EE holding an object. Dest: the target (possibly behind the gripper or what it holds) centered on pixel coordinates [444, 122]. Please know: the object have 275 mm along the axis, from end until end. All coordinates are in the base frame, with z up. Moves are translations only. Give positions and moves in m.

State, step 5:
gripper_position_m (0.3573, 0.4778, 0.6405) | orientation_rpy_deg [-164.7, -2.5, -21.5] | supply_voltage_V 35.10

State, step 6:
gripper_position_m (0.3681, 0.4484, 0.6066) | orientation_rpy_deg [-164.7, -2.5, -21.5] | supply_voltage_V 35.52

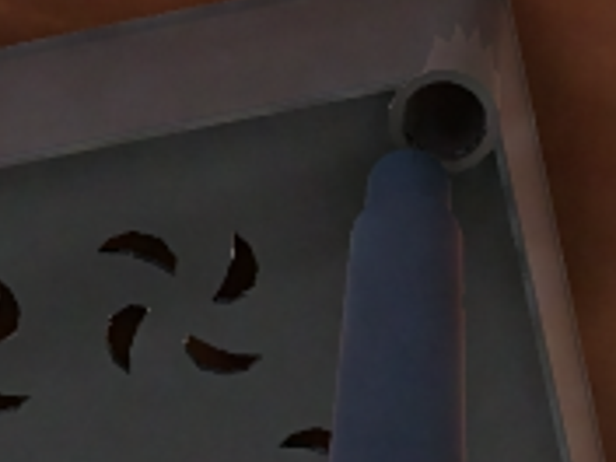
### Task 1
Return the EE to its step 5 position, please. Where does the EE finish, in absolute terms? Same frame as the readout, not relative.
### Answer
(0.3573, 0.4778, 0.6405)

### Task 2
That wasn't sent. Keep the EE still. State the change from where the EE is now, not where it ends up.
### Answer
(0.0000, 0.0000, 0.0000)
